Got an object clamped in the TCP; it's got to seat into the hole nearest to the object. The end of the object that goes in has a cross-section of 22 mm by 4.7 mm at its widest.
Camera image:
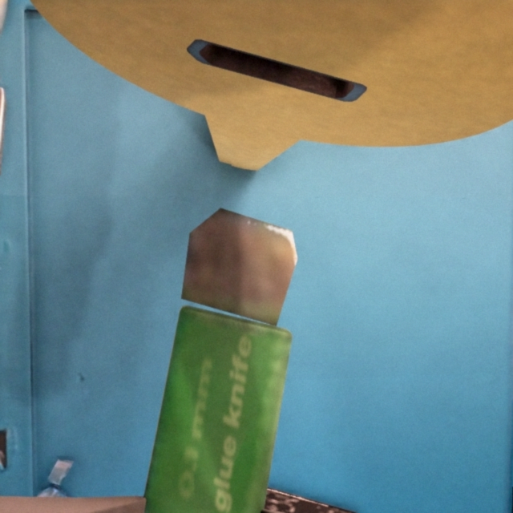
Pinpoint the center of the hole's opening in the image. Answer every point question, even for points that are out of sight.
(275, 72)
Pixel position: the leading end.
(253, 214)
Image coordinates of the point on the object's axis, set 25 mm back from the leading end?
(228, 349)
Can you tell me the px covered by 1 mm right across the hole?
6.3
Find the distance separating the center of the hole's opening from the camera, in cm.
7.4 cm
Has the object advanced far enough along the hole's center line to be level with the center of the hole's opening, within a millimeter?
No
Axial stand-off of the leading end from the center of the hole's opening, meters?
0.0222 m
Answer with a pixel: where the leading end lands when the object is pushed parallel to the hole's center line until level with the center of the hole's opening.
(280, 94)
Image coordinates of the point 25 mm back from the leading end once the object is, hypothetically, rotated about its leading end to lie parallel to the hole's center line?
(224, 347)
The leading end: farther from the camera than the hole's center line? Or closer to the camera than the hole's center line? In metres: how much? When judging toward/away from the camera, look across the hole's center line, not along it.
0.0091 m farther
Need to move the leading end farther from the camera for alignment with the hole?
No
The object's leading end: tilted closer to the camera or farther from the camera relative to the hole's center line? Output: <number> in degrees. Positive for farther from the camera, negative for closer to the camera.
2
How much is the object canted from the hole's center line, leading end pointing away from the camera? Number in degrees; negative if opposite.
2
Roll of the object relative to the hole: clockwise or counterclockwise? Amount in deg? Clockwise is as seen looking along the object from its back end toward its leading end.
1° clockwise
